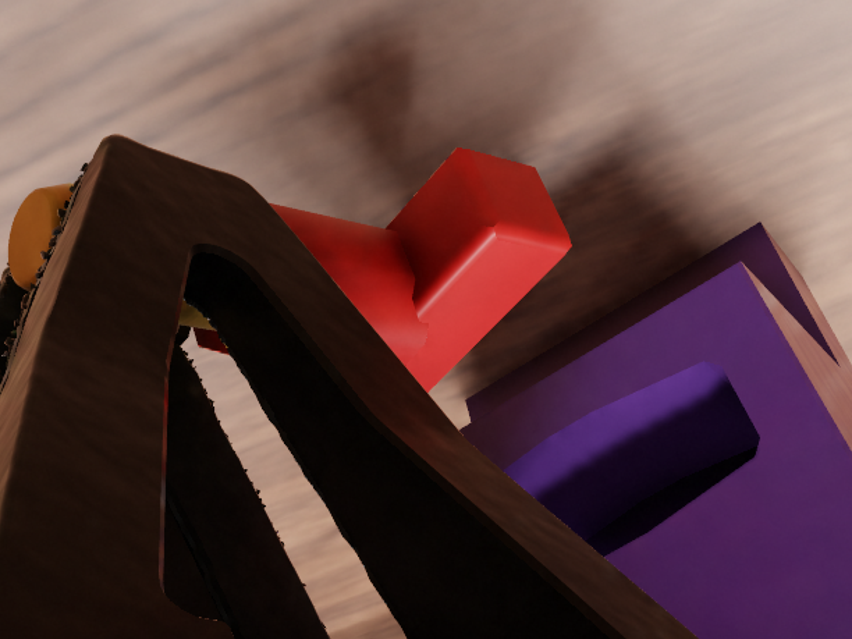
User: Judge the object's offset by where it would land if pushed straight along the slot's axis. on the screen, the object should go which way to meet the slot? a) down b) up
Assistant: a
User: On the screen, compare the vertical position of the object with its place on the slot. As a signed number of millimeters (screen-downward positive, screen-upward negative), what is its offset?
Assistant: -9.2 mm
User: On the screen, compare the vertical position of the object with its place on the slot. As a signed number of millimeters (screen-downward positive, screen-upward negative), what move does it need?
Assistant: +9.2 mm
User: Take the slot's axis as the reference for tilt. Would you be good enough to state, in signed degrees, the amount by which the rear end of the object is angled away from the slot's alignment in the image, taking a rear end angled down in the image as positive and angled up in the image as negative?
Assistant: +6°
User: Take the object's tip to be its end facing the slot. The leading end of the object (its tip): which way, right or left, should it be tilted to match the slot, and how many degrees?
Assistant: Left, 21°
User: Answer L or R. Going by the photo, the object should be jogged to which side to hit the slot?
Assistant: R
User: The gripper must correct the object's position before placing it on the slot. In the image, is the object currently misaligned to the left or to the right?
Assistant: To the left
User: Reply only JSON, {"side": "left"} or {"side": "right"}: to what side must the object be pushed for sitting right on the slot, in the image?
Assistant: {"side": "right"}
